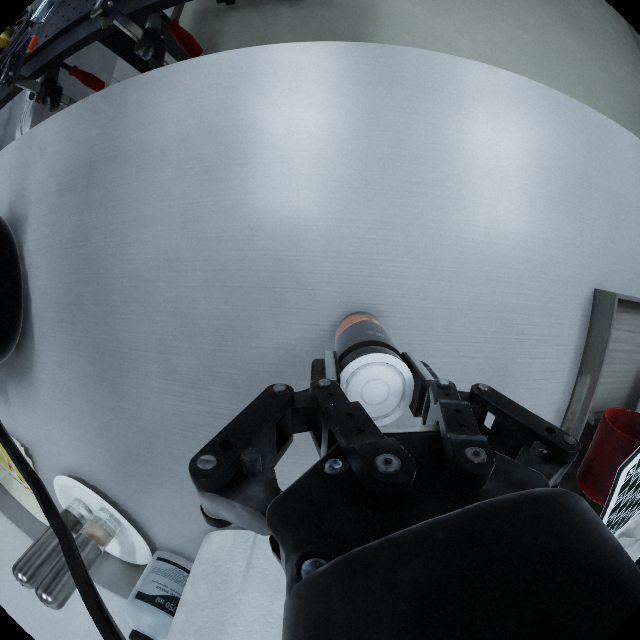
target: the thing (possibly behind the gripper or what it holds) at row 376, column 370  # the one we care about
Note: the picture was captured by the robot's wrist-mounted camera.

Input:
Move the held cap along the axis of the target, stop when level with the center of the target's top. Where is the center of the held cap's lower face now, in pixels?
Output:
(370, 380)
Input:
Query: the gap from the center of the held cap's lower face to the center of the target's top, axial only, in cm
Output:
0.32 cm
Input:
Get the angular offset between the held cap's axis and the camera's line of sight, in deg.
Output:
25°
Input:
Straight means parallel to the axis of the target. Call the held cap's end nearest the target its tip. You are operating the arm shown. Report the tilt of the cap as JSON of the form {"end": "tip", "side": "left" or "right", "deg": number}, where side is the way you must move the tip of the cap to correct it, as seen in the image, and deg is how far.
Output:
{"end": "tip", "side": "right", "deg": 4}
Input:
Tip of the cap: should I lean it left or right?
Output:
Right.
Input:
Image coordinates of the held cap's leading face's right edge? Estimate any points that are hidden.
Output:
(407, 372)
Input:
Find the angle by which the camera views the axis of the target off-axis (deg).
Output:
24°
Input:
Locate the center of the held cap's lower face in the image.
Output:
(371, 382)
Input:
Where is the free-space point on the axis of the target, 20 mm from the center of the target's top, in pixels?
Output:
(374, 392)
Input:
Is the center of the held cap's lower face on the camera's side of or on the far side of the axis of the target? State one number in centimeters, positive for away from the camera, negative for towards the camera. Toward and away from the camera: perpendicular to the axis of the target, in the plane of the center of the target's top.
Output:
+0.24
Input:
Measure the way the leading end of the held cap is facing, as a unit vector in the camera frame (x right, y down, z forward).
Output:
[0.00, -0.19, 0.98]
